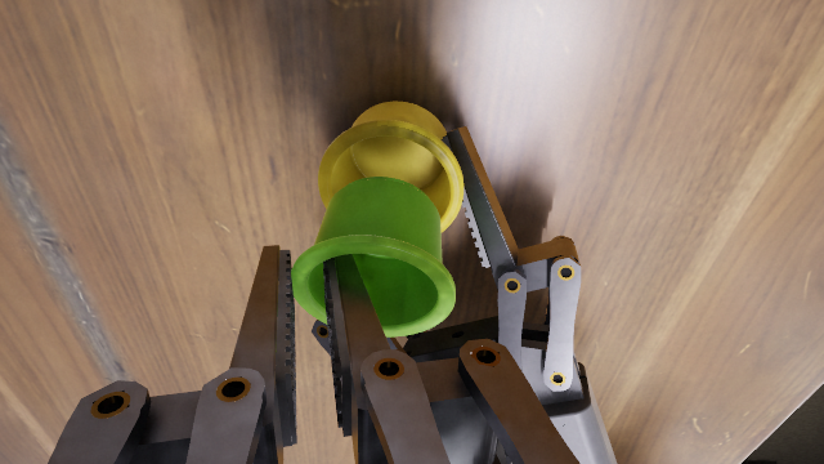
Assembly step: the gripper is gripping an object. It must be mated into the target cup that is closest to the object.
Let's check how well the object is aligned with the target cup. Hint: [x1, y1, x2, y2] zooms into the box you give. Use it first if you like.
[300, 90, 580, 370]
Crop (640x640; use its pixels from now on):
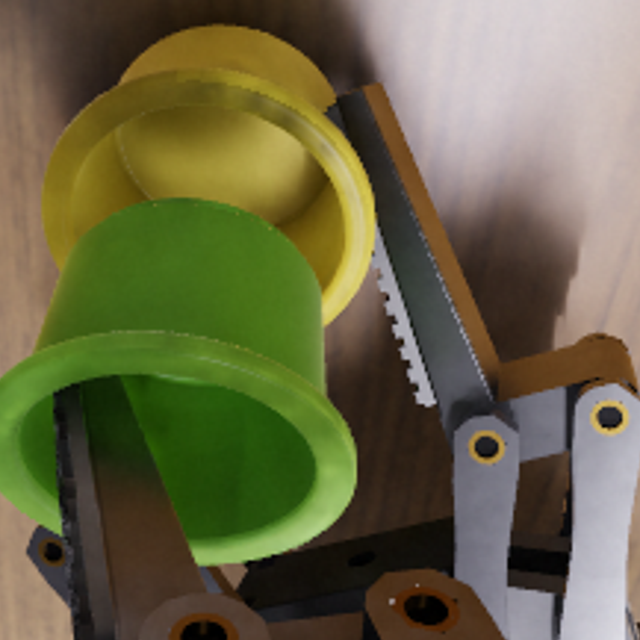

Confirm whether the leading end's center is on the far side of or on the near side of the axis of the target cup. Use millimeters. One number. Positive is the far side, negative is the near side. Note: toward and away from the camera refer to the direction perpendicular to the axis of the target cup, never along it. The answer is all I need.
0

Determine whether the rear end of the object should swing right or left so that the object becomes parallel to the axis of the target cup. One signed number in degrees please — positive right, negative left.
-2

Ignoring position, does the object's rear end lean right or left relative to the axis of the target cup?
right

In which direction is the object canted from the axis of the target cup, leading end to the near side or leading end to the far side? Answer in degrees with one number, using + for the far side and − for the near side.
-10

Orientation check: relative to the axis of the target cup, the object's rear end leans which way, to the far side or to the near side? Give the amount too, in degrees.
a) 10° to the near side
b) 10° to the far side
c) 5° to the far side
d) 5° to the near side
b

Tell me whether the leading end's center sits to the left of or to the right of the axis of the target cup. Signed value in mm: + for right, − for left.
0
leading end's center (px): x=193, y=284
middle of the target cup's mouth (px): x=205, y=232
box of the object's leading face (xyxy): [76, 196, 312, 360]
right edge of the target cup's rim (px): x=341, y=259
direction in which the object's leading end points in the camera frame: [0.07, -0.75, 0.66]
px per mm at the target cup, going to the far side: 5.1
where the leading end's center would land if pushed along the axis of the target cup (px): x=203, y=234
